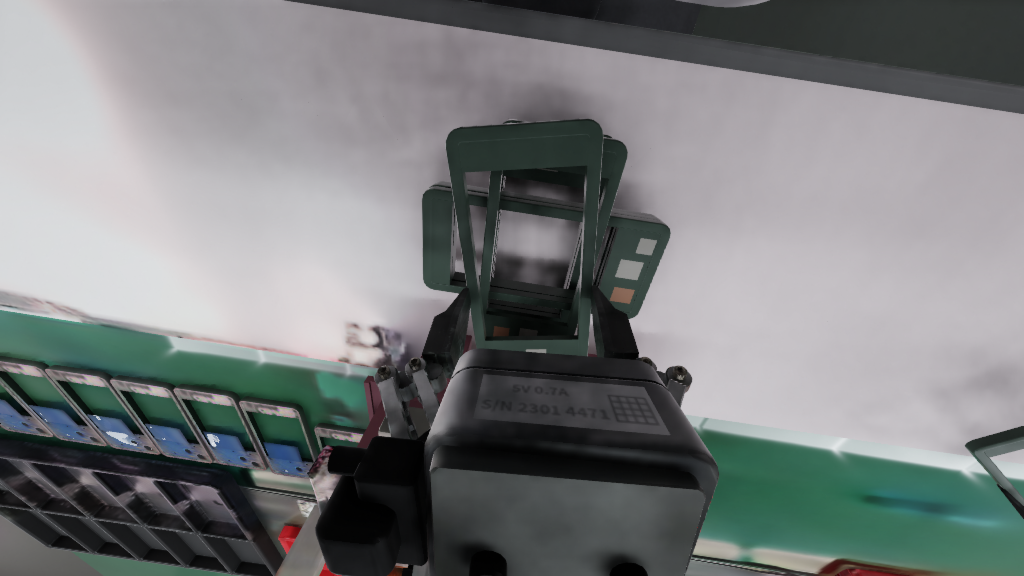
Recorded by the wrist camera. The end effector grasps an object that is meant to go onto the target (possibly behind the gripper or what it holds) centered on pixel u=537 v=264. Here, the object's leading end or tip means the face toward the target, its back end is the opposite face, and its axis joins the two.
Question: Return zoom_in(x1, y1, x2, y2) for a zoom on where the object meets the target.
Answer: zoom_in(340, 50, 810, 520)
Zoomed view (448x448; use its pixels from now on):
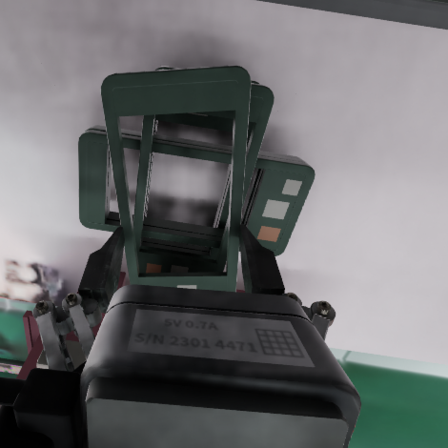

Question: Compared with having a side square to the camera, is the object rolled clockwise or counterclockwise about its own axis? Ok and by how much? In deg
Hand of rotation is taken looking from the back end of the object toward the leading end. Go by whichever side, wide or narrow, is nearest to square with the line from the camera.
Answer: 3 degrees counterclockwise

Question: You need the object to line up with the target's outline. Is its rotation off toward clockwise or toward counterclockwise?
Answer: It's off toward counterclockwise.

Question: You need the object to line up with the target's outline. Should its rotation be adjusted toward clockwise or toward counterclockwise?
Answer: It should be adjusted toward clockwise.

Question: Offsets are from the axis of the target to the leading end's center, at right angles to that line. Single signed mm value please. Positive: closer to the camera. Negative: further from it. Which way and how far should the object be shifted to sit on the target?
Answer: -4.9

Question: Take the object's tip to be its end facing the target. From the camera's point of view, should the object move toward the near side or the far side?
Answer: Toward the far side.

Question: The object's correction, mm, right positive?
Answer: 5.7 mm
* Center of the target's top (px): (188, 204)
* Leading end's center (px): (179, 212)
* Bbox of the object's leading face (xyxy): [100, 63, 250, 305]
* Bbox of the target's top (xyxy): [127, 67, 279, 297]
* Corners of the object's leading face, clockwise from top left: (100, 74), (250, 63), (233, 305), (135, 305)
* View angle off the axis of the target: 26 degrees
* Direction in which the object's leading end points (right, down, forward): [0.06, -0.50, 0.86]
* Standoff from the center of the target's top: 21.4 mm
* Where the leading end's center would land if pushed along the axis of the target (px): (180, 198)
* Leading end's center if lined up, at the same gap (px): (188, 219)
